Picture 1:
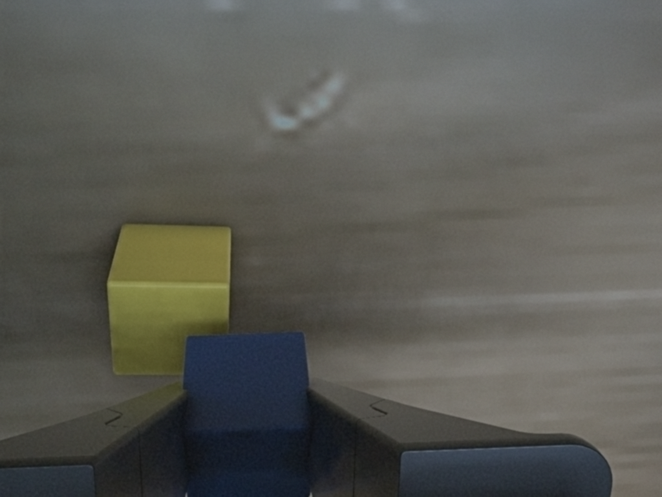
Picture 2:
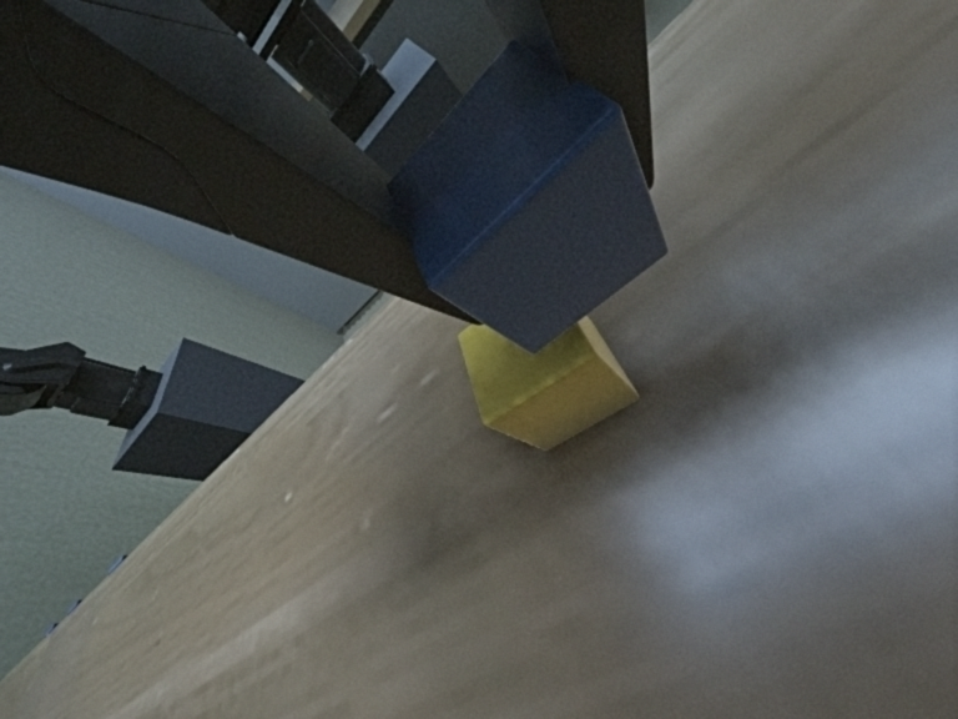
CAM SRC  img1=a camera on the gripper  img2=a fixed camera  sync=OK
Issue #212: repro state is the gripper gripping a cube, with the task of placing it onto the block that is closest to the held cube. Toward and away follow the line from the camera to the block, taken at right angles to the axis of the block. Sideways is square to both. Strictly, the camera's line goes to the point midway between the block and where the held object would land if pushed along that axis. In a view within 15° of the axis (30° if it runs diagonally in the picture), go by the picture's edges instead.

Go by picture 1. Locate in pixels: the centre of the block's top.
(169,332)

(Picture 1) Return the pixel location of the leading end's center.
(247,370)

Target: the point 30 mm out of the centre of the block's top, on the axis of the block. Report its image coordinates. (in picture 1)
(157,425)

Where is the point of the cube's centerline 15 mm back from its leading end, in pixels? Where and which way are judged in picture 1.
(247,423)

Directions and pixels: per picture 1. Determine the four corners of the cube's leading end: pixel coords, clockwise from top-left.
(185,334), (304,329), (302,402), (193,407)

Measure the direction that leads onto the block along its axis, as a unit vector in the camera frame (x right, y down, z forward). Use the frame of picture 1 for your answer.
[-0.10, -0.53, 0.84]

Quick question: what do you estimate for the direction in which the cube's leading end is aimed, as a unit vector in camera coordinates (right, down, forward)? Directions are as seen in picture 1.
[-0.10, -0.62, 0.78]

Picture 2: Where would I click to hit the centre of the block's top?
(513,342)

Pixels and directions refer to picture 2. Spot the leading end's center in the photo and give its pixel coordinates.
(560,262)

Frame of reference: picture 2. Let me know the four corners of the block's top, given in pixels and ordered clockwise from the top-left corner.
(455,334), (543,264), (596,353), (481,427)

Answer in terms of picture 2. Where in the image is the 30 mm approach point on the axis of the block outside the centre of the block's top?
(410,265)

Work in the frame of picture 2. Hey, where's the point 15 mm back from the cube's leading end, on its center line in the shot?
(517,210)

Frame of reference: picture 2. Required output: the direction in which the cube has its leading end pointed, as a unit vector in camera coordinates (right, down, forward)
[0.58, 0.29, 0.76]

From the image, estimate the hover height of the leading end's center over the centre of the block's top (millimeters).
11.6

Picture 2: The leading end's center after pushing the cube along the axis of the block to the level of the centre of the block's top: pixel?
(587,295)

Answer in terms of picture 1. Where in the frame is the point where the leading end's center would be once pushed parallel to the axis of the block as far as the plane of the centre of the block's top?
(246,337)

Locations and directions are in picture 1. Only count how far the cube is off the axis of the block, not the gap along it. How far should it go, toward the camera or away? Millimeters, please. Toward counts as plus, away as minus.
+0.8 mm

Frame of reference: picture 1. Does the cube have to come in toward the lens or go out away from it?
in

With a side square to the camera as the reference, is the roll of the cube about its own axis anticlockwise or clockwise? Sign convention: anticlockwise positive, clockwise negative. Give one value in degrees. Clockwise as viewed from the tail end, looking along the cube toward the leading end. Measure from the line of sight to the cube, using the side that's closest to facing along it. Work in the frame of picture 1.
1

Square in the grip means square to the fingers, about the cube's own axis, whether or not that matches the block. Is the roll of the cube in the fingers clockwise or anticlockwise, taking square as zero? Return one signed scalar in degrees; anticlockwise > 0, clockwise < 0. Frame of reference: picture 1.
1

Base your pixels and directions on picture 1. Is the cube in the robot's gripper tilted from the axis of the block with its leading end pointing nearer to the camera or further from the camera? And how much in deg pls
7 degrees nearer

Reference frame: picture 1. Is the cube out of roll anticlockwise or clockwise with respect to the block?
anticlockwise

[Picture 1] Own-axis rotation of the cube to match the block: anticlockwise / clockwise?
clockwise
